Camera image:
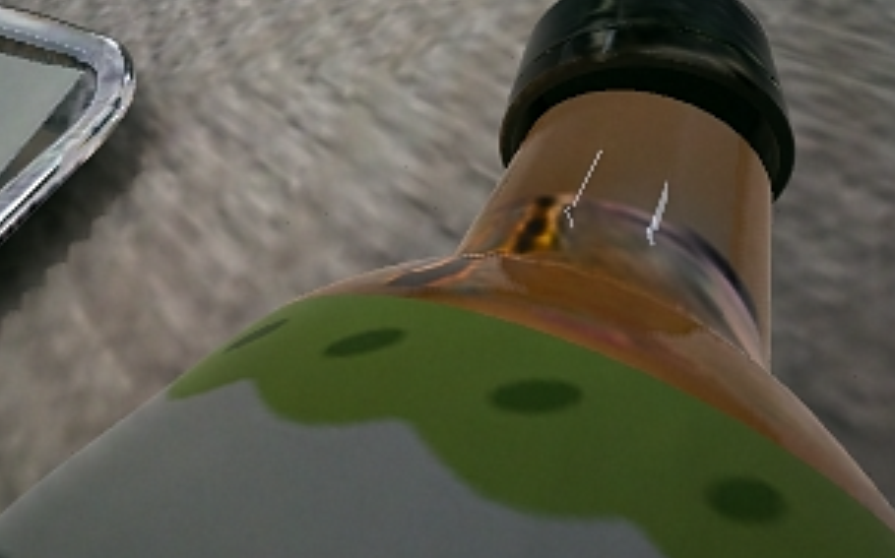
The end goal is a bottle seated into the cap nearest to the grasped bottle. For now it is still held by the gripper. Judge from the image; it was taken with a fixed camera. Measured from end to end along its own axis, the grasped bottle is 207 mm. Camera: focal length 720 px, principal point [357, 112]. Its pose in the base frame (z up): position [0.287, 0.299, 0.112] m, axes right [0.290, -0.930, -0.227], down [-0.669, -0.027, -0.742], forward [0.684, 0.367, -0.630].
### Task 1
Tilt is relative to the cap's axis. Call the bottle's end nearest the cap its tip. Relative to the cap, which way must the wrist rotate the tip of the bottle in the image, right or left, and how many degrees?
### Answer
Left, 10 degrees

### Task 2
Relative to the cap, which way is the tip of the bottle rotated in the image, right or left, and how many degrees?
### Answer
Right, 10 degrees

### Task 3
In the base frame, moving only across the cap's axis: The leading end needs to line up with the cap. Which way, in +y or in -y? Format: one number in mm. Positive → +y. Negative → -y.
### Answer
0.2

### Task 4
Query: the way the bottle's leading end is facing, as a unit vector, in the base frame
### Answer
[0.98, -0.17, -0.03]

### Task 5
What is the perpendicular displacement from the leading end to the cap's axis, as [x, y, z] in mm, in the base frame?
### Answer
[0.0, 0.2, -0.2]

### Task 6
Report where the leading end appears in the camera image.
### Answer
[637, 182]

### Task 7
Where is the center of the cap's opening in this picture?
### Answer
[636, 162]

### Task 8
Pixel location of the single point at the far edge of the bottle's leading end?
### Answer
[634, 257]

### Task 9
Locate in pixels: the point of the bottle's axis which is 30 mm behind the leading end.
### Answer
[563, 425]

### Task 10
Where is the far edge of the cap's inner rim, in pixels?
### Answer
[634, 240]

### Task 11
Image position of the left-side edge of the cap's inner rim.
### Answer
[510, 156]

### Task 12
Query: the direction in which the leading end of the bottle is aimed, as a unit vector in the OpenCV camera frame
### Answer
[0.46, -0.63, 0.63]

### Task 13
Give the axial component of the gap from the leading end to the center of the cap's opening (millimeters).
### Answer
3.3 mm

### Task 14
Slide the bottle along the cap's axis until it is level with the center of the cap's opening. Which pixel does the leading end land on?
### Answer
[638, 161]

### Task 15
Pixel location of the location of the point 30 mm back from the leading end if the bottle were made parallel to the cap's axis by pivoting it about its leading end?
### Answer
[629, 448]

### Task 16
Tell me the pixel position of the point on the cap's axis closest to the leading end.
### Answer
[635, 184]
